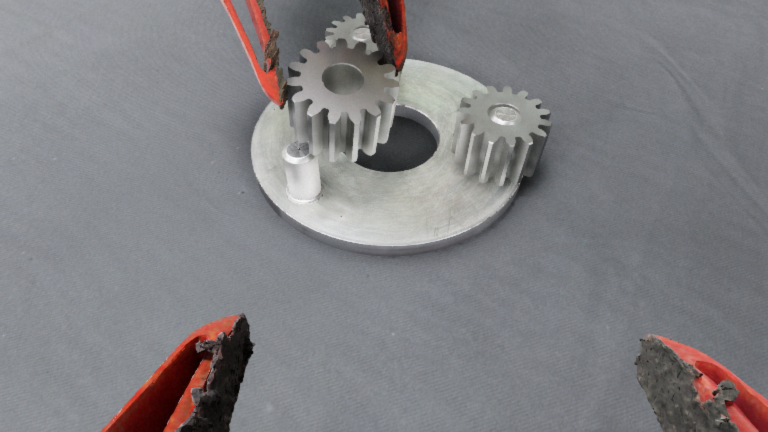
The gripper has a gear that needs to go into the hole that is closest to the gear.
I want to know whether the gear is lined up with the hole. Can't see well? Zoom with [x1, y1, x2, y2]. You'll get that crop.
[190, 0, 580, 390]
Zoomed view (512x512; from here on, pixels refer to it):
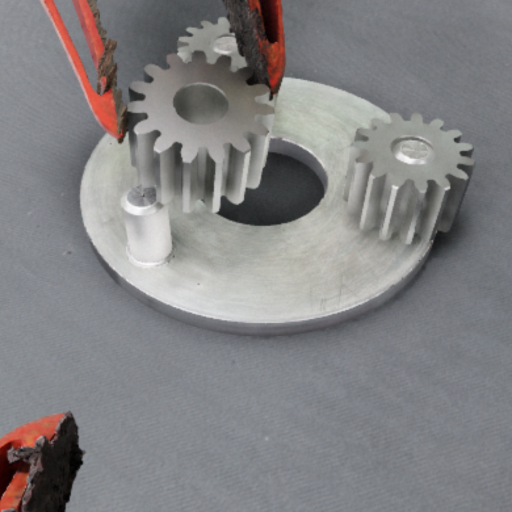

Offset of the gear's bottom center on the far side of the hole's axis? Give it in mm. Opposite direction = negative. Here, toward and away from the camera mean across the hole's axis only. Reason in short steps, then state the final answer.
Bottom at (198, 158), hole at (261, 177)
Gap along the axis ≈ 32.1 mm
Pushed straight in, it lands at (203, 228)
Its miss has a component of 50.3 px nearer to the camera
Scale that way ≈ 1.87 px/mm
Offset = 50.3 / 1.87 = 26.9 mm
Final answer: -26.9

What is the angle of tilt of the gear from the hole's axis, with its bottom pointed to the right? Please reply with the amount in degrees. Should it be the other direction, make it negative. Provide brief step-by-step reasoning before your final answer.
Bottom at (198, 158)
20 mm back along its center line: (200, 115)
If it were straight, that would be at (195, 106)
The difference has a component of 5.5 px to the right
At about 3.4 px/mm, that's 5.5 / 3.4 = 1.6 mm
Its upper end leans asin(1.6 / 20) = 5° that way, so its bottom points to the left
Final answer: -5

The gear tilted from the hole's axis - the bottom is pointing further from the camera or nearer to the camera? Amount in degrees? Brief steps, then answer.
Bottom at (198, 158)
20 mm back along its center line: (200, 115)
If it were straight, that would be at (195, 106)
The difference has a component of 8.3 px nearer to the camera
At about 2.06 px/mm, that's 8.3 / 2.06 = 4.0 mm
Its upper end leans asin(4.0 / 20) = 12° that way, so its bottom points further from the camera
Final answer: further, 12°

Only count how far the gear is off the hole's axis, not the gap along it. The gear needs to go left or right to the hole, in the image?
Right

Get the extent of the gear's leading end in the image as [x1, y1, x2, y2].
[131, 107, 263, 213]

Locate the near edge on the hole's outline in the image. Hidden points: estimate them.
(263, 225)

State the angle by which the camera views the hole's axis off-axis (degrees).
48°

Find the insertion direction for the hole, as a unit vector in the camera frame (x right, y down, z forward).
[-0.01, 0.63, 0.77]

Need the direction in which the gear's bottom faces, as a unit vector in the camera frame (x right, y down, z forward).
[-0.10, 0.46, 0.88]
